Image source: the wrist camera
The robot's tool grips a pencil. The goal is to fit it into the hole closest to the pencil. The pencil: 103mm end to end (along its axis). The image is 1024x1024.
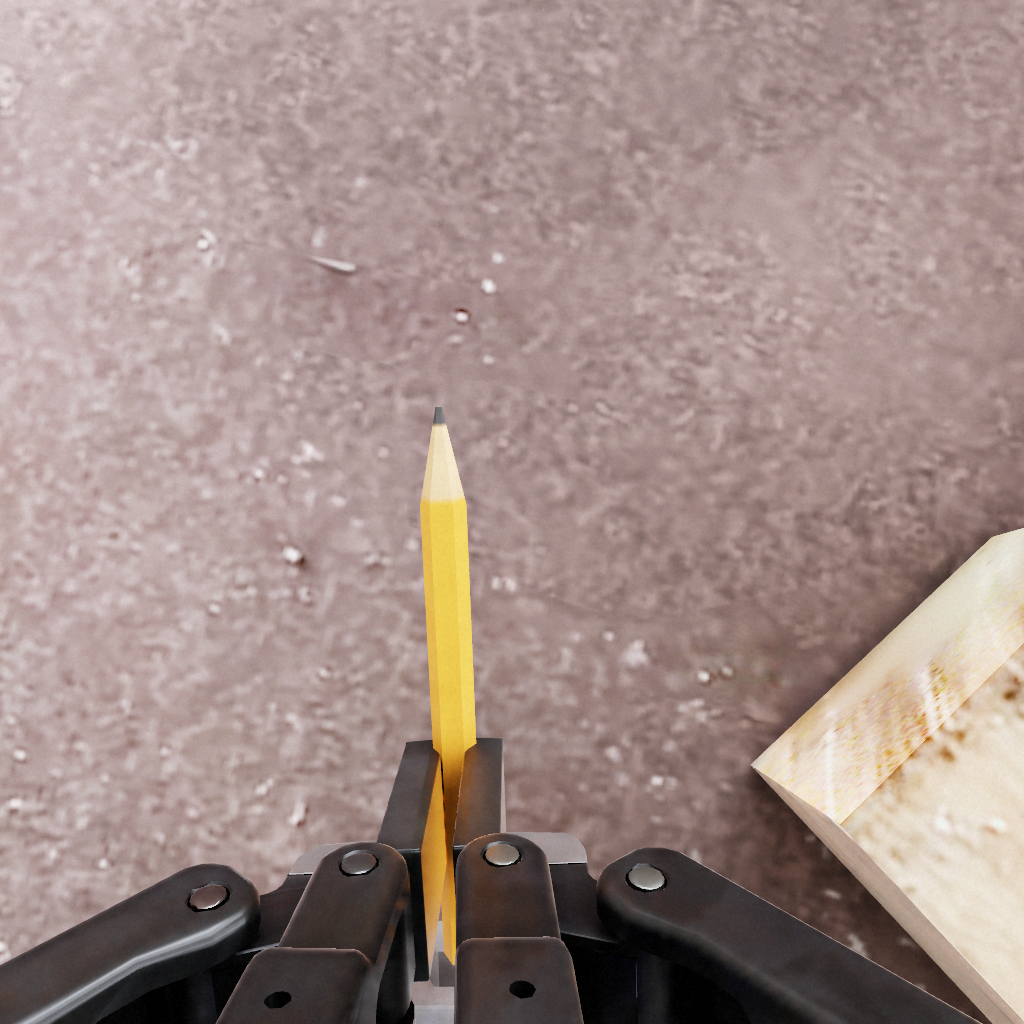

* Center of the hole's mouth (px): (449, 968)
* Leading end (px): (464, 951)
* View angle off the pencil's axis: 50 degrees
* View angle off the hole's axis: 48 degrees
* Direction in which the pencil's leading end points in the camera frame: [0.03, 0.98, 0.21]
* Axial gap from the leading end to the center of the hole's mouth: 5.2 mm
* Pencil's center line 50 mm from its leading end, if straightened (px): (458, 711)
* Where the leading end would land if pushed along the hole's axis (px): (465, 975)
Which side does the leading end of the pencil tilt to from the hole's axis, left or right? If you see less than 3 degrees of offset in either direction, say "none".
none
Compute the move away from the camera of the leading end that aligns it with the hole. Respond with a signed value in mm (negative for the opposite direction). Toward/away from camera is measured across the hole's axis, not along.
1.9
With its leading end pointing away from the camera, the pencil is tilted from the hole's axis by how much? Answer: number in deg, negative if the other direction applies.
-2
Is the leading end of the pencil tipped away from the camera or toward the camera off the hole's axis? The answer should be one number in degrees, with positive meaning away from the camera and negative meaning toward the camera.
-2
